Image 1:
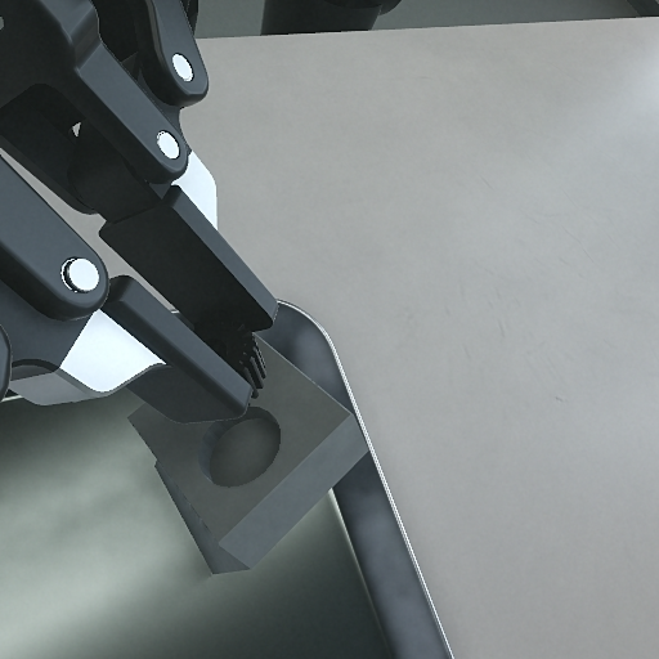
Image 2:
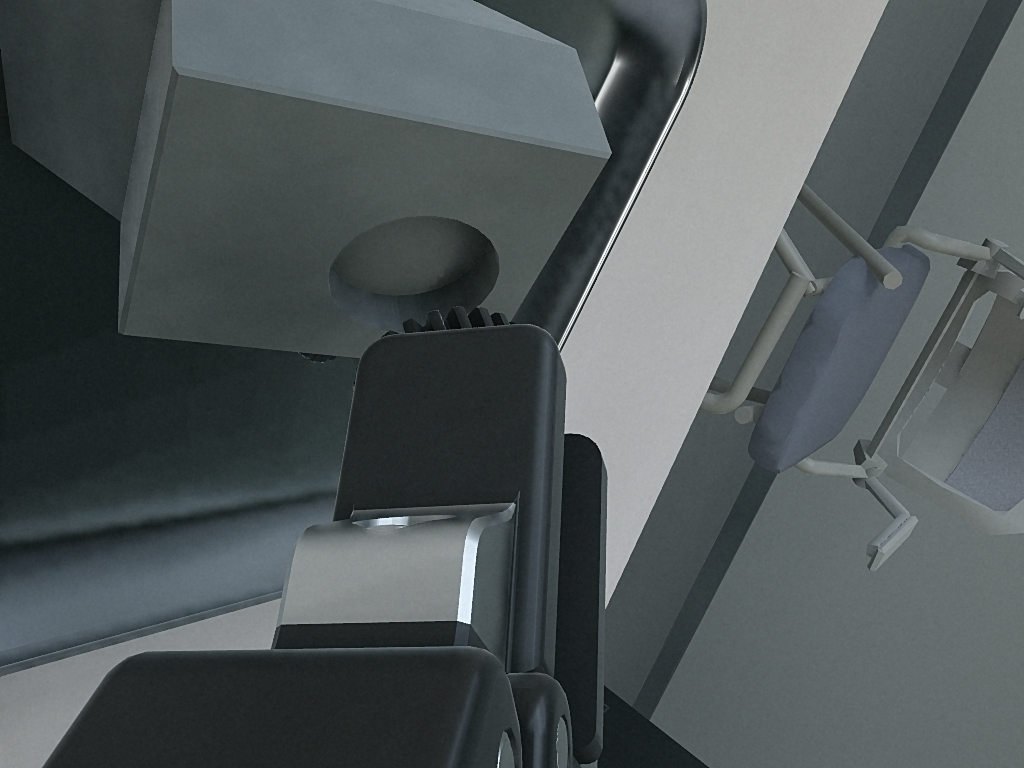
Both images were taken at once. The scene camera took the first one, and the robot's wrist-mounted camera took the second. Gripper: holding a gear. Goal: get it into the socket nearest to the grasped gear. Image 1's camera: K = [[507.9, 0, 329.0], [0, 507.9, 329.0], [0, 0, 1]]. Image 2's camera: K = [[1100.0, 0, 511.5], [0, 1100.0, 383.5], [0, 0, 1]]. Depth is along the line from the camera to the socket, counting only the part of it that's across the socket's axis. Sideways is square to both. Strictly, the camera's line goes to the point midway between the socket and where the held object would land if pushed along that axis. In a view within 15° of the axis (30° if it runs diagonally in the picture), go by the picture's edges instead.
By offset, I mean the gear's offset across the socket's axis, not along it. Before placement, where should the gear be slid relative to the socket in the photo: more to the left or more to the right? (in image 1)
It should be slid more to the left.
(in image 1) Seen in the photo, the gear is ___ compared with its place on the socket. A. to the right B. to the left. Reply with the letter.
A
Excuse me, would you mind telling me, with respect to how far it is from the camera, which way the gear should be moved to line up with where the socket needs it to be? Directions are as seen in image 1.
Nearer the camera
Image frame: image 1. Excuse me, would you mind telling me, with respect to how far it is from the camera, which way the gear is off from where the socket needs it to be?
Too far from the camera
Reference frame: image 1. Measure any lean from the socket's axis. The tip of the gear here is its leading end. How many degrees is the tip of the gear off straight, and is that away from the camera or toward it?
6°, away from the camera
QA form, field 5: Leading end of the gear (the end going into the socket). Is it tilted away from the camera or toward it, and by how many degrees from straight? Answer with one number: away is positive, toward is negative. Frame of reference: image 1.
6°
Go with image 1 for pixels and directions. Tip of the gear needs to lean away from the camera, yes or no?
No
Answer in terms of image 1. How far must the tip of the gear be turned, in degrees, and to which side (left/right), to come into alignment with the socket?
5 degrees, right
